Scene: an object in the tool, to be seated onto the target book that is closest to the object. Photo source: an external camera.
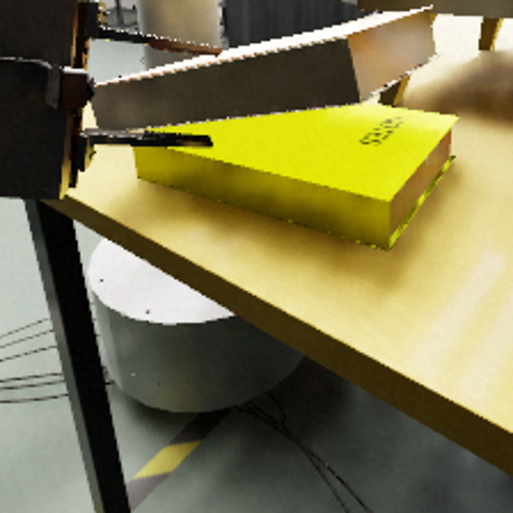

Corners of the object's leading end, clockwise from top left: (99, 135), (226, 88), (443, 54), (361, 105)
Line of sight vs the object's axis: 83 deg
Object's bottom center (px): (272, 94)
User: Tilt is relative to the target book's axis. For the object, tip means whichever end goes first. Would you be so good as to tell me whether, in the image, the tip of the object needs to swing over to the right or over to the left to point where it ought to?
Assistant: It needs to swing 11° over to the left.
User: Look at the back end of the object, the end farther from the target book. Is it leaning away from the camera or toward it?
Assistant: Away
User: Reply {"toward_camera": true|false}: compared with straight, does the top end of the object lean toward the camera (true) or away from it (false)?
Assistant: {"toward_camera": false}
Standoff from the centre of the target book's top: 38.2 mm
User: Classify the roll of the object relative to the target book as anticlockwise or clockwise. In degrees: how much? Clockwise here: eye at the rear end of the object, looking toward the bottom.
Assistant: 0 deg
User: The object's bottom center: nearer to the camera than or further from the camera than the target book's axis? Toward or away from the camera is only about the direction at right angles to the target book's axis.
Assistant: Nearer
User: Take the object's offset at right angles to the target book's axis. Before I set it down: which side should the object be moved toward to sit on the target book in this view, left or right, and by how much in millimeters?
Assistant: Right, 20.3 millimeters
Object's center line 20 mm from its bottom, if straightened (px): (271, 70)
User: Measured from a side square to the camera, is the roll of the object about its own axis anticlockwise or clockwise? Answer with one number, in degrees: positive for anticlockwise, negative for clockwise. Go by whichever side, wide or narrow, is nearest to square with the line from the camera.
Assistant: -36
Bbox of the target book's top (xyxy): [129, 86, 459, 198]
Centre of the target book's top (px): (297, 126)
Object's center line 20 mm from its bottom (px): (267, 70)
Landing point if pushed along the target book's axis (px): (274, 137)
